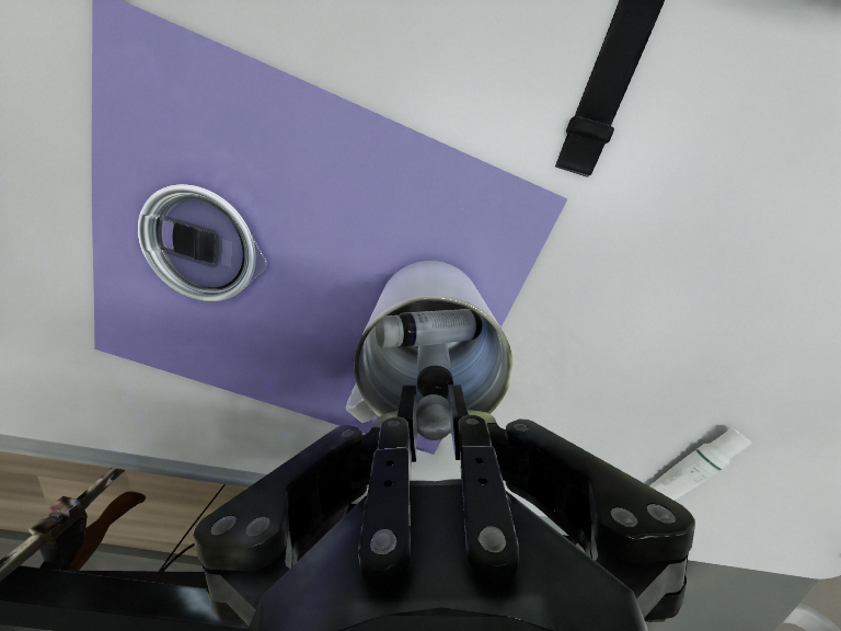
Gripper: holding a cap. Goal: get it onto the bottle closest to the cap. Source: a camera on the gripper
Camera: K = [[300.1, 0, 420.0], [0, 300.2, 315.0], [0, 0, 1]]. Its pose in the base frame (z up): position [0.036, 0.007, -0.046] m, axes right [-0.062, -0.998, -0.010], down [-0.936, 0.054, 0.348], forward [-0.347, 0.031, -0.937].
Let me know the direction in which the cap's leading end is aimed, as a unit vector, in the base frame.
[-0.26, -0.01, -0.97]
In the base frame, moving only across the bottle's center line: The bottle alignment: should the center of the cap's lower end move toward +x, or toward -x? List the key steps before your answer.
Move to the right ≈ 1.9 mm, along [0.00, -1.00, 0.00]
Move away from the viewer ≈ -2.8 mm, along [-1.00, 0.00, 0.00]
x: 1.9 × 0.0 + -2.8 × -1.0 = 2.8 mm
Answer: +x
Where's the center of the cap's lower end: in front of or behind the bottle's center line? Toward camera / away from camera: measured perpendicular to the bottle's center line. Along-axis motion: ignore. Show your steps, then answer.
Leading end at (433, 412), bottle at (435, 394)
Gap along the axis ≈ 13.7 mm
Pushed straight on, it lands at (433, 397)
Its miss has a component of 3.8 px away from the viewer
Scale that way ≈ 1.36 px/mm
Offset = 3.8 / 1.36 = 2.8 mm
Answer: Behind
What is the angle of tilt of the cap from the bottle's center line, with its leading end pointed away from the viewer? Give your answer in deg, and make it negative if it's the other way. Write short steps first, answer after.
Leading end at (433, 412)
10 mm back along its center line: (434, 419)
If it were straight, that would be at (434, 424)
The difference has a component of 3.9 px toward the viewer
At about 1.48 px/mm, that's 3.9 / 1.48 = 2.6 mm
Its rear end leans asin(2.6 / 10) = 15° that way, so its leading end points away from the viewer
Answer: 15
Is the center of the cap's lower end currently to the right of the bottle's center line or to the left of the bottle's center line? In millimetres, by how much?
1.9 mm left
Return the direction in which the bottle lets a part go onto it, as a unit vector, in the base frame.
[0.00, 0.00, -1.00]
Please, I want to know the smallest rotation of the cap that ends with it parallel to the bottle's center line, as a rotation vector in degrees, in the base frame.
[0, -15, 0]
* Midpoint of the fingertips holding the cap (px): (433, 401)
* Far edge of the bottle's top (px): (436, 404)
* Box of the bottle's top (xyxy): [423, 382, 448, 404]
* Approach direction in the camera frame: [0.01, -0.35, 0.94]
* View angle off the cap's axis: 23°
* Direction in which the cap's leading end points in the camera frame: [0.03, -0.09, 1.00]
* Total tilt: 15°
